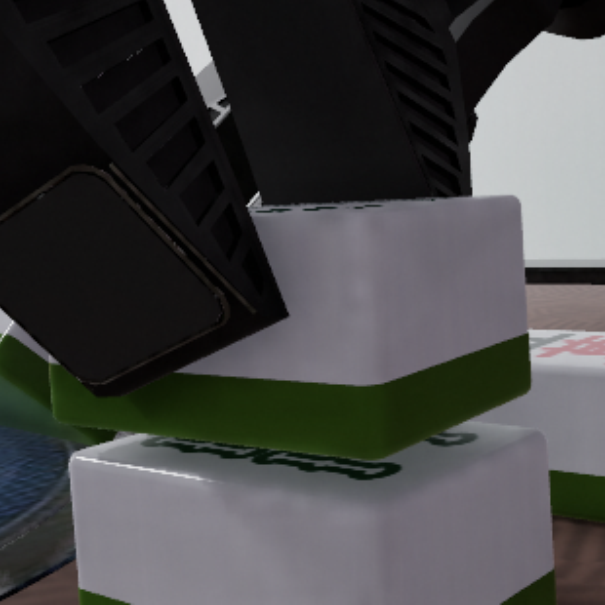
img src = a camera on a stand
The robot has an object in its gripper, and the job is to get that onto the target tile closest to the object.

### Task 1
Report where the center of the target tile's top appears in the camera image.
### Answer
(303, 439)
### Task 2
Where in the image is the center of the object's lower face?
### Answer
(293, 409)
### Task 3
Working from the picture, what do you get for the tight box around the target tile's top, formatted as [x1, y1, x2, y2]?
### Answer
[59, 396, 554, 507]
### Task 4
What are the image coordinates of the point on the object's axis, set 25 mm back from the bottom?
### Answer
(279, 208)
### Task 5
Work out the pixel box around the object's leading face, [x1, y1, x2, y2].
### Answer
[45, 372, 538, 467]
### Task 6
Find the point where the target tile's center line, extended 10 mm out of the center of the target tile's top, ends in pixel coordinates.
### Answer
(297, 358)
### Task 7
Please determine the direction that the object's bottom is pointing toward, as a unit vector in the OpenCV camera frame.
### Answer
[0.06, 1.00, 0.07]
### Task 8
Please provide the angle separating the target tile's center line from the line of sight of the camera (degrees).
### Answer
77°
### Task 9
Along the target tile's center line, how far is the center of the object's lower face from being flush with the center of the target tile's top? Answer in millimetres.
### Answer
3.5 mm
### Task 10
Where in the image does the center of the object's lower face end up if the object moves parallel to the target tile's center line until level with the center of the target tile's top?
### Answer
(294, 437)
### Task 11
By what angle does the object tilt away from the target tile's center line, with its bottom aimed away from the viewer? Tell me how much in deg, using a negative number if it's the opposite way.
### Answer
0
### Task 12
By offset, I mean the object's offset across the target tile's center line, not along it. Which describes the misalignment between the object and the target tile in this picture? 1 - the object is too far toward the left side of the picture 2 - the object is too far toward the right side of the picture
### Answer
1
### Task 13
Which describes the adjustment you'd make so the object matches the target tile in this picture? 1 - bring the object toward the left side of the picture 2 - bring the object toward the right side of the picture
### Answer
2
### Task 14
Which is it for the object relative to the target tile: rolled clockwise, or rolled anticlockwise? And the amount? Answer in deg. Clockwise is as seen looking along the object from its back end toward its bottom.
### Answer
Anticlockwise, 4°
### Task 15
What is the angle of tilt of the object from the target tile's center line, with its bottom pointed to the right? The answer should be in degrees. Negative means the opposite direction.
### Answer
0
